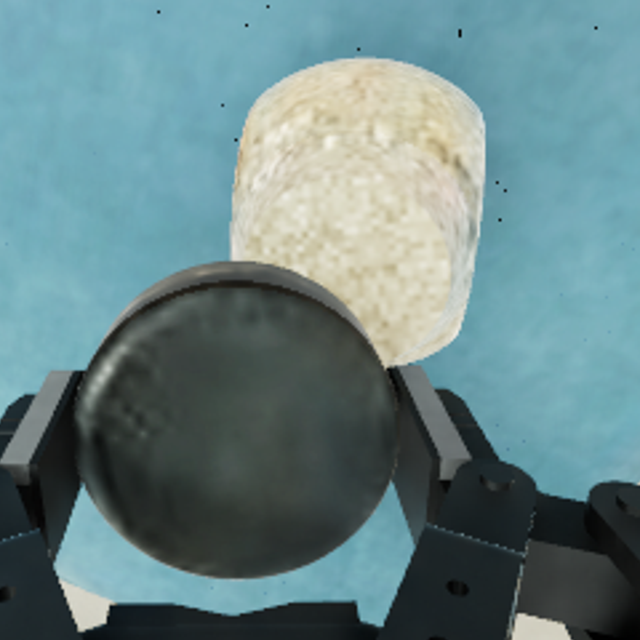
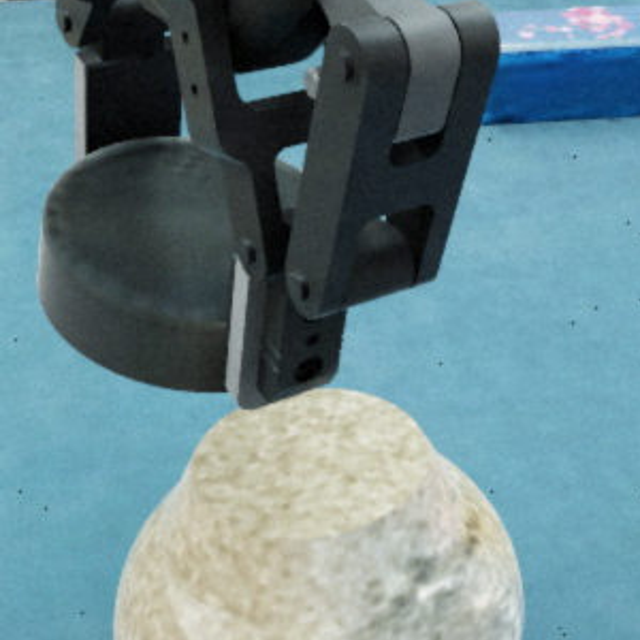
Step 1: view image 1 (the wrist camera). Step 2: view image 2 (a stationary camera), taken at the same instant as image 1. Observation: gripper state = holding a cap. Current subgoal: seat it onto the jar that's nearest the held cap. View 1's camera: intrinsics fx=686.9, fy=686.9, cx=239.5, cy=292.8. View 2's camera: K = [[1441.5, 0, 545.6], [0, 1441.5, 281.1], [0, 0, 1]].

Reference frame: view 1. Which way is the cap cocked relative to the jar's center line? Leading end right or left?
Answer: Left
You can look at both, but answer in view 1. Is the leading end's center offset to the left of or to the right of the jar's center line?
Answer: Left
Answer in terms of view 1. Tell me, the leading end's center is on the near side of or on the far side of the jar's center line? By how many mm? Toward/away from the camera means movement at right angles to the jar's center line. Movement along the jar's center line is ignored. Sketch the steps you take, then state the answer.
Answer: View 1: leading end at x=236, y=402, jar at x=343, y=277
View 2: leading end at x=194, y=290, jar at x=310, y=458
Let g be the gap along the axis, d the offset away from view 1's camera, and s the offset to the right in view 1
s ≈ -15.7 mm
In view 1 it looks 32.0 mm out along the axis: 0.39 g + 0.91 d + 0.1 s = 32.0
In view 2 it looks 39.0 mm out along the axis: 0.78 g - 0.13 d - 0.62 s = 39.0
Solving: g = 40.8 mm, d = 19.4 mm
Answer: Far side, 19.4 mm
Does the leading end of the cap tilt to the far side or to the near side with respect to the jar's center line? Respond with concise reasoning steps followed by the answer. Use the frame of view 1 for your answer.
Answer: If it were straight, the cap would be seen about 36° from end-on
It's seen about 25° from end-on
Its tail end leans 36 - 25 = 11° to the near side, so its leading end points to the far side
Answer: Far side
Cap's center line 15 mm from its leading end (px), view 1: x=236, y=434
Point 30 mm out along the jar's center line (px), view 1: x=333, y=329
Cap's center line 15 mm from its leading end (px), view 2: x=203, y=236
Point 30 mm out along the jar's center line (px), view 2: x=301, y=351
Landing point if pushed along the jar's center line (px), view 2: x=213, y=437
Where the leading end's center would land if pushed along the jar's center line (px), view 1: x=269, y=321
